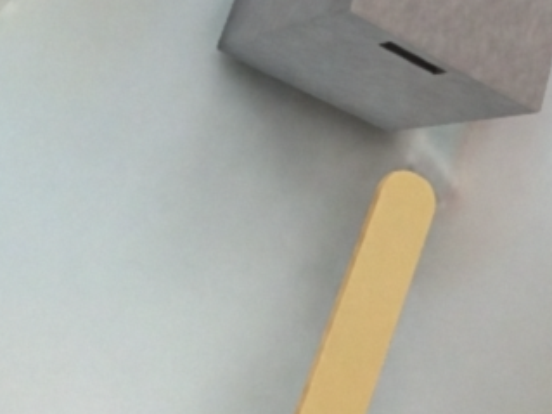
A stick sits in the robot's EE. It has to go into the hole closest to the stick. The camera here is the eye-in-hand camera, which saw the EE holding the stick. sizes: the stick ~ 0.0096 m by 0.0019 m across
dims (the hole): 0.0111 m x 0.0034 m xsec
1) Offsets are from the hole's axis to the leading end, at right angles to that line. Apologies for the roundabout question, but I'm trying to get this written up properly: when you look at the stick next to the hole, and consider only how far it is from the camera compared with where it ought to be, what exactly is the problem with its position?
It's too far from the camera
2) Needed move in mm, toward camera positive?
6.7 mm
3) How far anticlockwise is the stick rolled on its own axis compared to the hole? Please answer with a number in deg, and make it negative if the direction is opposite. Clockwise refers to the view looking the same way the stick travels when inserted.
+3
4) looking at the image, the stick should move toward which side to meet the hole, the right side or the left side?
the left side
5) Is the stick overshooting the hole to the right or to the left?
right
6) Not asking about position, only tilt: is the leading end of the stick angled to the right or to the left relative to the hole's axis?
right
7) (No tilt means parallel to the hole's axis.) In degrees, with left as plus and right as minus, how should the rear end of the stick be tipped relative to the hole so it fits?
-4°
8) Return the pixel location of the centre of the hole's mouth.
(413, 58)
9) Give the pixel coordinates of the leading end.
(414, 175)
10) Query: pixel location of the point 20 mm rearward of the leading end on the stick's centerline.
(368, 306)
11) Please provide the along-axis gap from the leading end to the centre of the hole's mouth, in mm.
15.0 mm
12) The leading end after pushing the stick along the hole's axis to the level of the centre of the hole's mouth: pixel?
(441, 82)
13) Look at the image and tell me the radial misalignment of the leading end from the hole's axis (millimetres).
8.4 mm
